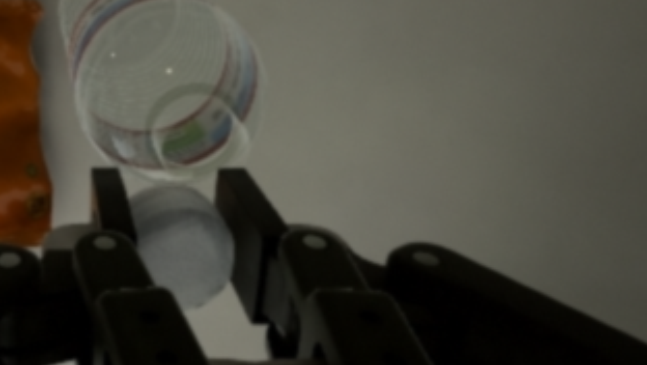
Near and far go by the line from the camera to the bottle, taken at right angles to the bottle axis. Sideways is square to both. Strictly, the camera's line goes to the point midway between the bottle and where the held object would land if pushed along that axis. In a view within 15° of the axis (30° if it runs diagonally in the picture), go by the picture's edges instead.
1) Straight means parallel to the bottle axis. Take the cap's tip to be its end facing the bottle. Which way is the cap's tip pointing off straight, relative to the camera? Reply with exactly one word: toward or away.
away
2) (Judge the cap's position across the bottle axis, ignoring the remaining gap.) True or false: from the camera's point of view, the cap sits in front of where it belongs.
False
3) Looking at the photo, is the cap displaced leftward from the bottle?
Yes
